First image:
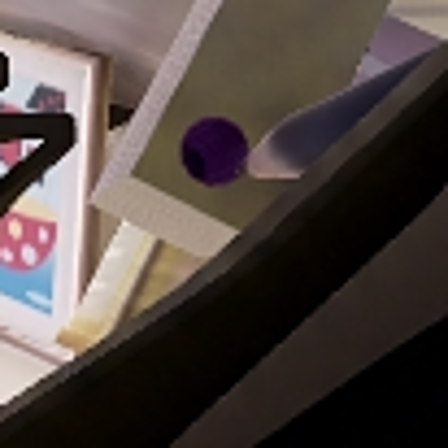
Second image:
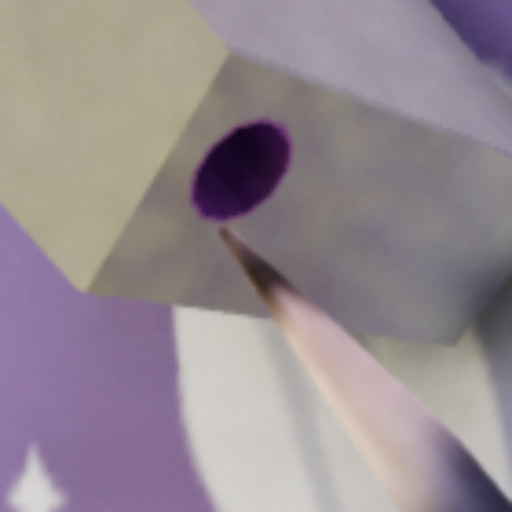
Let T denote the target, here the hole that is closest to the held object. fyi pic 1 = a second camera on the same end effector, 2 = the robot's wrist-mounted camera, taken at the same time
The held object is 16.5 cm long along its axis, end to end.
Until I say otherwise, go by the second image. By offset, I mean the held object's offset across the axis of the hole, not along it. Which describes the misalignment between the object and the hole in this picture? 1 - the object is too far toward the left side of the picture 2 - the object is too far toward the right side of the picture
1
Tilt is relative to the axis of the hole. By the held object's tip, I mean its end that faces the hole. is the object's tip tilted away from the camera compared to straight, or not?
no
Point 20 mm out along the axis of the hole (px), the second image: (428, 387)
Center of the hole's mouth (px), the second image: (242, 171)
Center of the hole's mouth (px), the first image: (215, 151)
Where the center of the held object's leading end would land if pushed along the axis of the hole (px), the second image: (206, 209)
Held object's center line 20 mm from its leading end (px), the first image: (294, 149)
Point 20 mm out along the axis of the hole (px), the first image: (255, 129)
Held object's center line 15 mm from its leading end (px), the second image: (364, 396)
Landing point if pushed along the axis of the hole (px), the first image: (236, 172)
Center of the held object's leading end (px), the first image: (239, 171)
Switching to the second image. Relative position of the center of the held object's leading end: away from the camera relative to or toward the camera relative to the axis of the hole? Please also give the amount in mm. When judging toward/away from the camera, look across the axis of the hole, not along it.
0 mm
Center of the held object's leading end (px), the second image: (224, 230)
